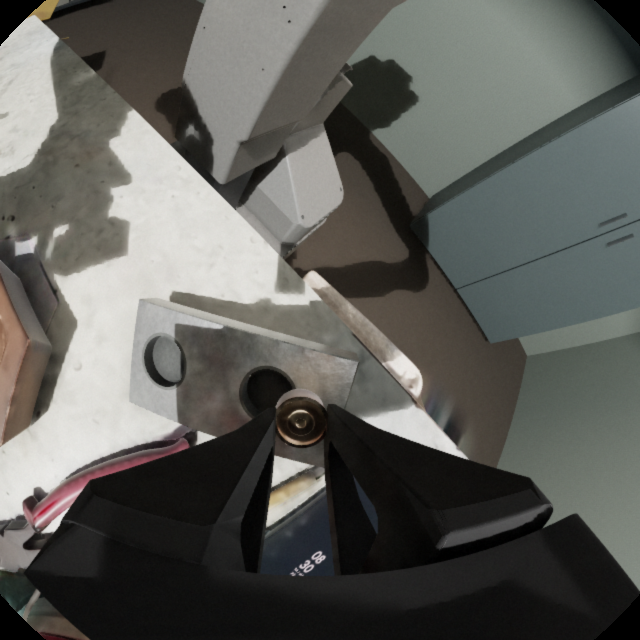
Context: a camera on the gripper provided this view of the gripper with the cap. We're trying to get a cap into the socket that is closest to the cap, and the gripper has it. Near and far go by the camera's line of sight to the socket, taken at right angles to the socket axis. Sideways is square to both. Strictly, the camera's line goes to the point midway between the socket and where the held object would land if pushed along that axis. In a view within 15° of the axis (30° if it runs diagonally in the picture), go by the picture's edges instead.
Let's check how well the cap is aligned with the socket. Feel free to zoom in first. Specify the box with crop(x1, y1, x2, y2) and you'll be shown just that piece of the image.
crop(210, 290, 410, 490)
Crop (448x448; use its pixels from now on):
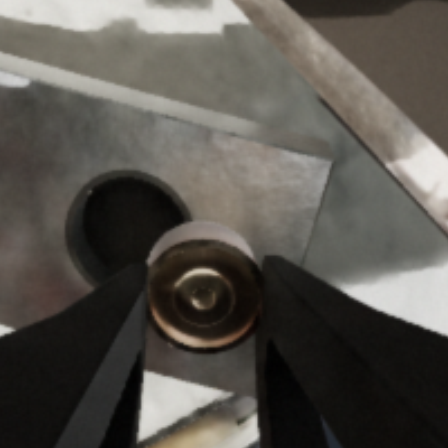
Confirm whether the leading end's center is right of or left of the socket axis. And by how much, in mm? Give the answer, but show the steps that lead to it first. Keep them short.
Leading end at (201, 275), socket at (129, 238)
Gap along the axis ≈ 15.5 mm
Pushed straight in, it lands at (209, 243)
Its miss has a component of 76.1 px right
Scale that way ≈ 5.19 px/mm
Offset = 76.1 / 5.19 = 14.7 mm
Answer: right, 14.7 mm
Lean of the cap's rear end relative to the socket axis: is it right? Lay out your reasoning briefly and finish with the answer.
Leading end at (201, 275)
10 mm back along its center line: (201, 299)
If it were straight, that would be at (195, 301)
The difference has a component of 4.7 px right
At about 6.43 px/mm, that's 4.7 / 6.43 = 0.7 mm
Its rear end leans asin(0.7 / 10) = 4° that way, so its leading end points left
Answer: yes
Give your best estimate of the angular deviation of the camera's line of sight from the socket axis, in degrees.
24°
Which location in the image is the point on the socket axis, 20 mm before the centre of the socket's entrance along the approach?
(105, 280)
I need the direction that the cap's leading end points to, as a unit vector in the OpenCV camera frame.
[-0.06, -0.08, 1.00]
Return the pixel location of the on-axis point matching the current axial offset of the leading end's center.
(111, 269)
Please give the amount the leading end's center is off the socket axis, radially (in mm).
15.6 mm
